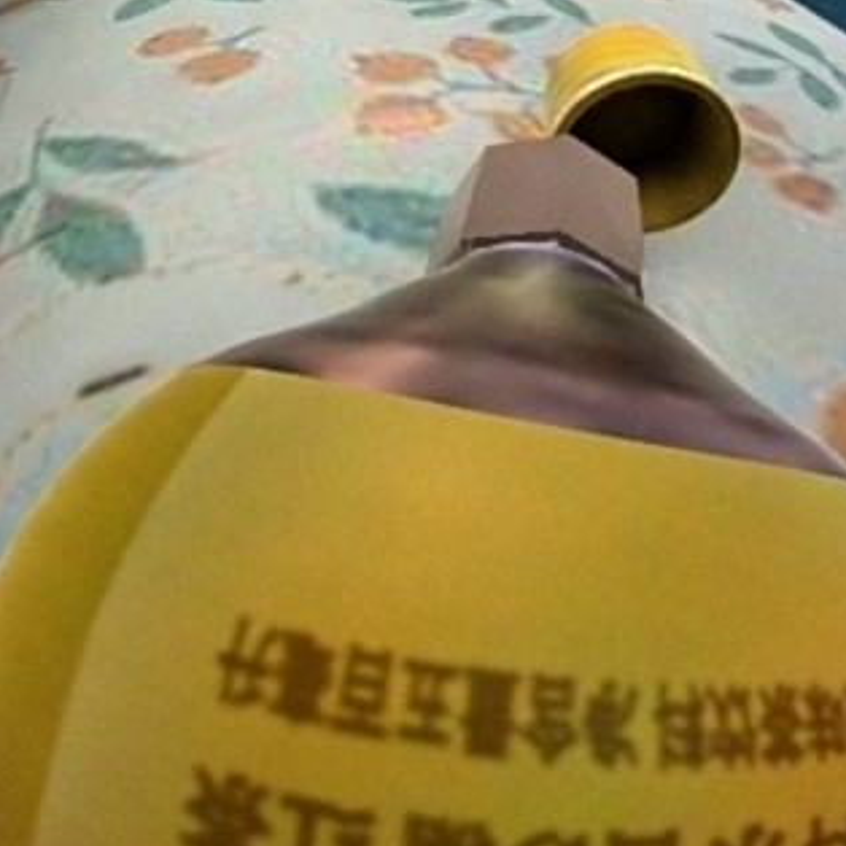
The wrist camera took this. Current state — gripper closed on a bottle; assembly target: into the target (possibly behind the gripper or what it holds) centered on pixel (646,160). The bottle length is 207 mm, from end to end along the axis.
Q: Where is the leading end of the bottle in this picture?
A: (547, 218)
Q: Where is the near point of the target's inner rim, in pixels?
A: (633, 85)
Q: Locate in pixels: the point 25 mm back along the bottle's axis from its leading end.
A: (527, 364)
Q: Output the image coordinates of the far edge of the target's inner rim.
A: (656, 225)
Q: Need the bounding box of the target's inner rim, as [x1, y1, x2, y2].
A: [559, 84, 730, 226]
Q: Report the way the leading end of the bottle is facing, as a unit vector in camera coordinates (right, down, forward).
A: [0.12, -0.75, 0.65]
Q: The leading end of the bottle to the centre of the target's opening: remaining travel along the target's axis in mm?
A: 17.7 mm
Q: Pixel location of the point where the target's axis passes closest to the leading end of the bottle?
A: (669, 233)
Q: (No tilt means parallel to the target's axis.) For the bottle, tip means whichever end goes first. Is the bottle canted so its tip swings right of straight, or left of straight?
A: Right
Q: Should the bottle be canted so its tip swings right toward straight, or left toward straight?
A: Left
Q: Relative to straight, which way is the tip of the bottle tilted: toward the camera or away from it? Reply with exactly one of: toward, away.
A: away
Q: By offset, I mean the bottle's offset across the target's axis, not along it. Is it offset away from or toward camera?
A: Toward
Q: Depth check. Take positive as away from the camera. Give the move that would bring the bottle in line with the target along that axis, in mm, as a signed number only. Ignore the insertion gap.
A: +7.1
